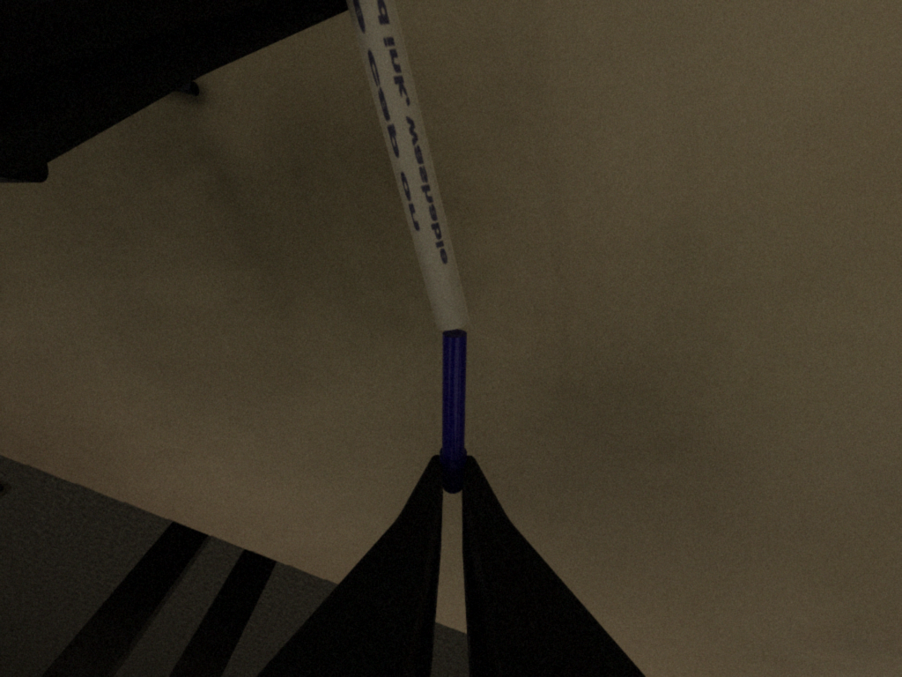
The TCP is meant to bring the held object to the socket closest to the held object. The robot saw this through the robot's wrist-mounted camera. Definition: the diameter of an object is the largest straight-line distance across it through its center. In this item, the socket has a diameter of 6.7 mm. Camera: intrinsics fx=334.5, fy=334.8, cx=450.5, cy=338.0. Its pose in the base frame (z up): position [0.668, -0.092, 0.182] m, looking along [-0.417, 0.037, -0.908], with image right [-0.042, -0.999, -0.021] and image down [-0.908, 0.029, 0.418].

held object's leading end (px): (454, 333)
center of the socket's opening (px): (453, 323)
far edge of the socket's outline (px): (452, 318)
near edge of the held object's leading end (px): (455, 337)
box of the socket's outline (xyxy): [440, 317, 466, 329]
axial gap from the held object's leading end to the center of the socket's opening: 2 mm
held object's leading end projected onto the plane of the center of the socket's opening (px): (452, 325)
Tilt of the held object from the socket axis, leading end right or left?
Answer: right
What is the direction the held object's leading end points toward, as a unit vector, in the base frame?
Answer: [1.00, -0.05, -0.05]
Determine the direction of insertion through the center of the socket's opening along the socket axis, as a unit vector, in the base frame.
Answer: [0.98, 0.20, -0.01]
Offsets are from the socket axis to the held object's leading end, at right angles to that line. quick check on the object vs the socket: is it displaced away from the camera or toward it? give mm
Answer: toward the camera, 2 mm
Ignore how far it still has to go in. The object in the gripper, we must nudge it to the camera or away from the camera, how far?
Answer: Away from the camera, 2 mm.
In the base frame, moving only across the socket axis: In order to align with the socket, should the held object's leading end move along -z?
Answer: yes
